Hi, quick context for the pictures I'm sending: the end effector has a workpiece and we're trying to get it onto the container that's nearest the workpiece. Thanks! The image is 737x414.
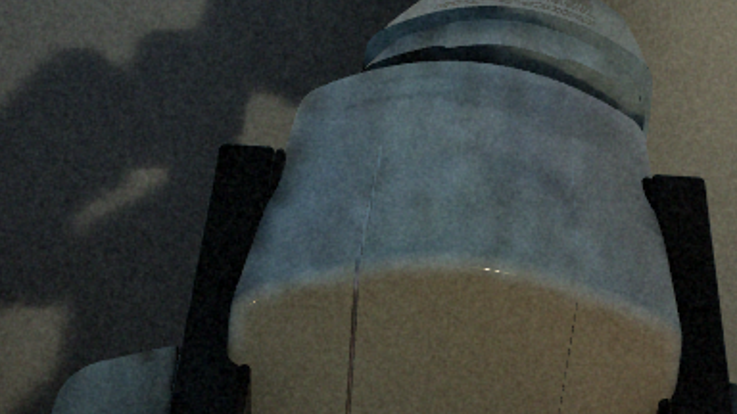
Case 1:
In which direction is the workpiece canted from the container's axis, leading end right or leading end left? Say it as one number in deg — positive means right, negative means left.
-3
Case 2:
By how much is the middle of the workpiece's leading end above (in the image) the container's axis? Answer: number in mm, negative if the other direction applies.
-2.6
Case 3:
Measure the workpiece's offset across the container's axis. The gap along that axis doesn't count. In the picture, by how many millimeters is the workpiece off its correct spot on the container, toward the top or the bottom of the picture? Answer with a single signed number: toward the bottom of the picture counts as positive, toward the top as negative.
+2.6 mm
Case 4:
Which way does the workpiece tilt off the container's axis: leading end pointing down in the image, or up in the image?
up
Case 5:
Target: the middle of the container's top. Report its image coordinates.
(494, 138)
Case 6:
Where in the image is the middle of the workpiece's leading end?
(467, 167)
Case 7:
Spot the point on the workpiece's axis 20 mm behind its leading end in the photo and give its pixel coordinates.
(464, 250)
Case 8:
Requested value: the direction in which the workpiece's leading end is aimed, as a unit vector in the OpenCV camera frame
[0.01, -0.45, 0.89]
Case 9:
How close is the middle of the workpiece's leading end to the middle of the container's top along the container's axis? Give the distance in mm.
Unclear when looking along the axis: roughly 1 to 20 mm. A look from the side would settle it.
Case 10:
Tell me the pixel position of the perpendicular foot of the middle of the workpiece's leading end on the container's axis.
(492, 148)
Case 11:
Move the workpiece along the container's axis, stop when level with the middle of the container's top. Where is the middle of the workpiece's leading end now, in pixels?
(471, 156)
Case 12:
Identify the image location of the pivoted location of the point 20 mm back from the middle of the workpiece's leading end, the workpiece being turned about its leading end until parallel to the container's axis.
(455, 204)
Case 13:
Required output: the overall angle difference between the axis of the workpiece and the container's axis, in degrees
17
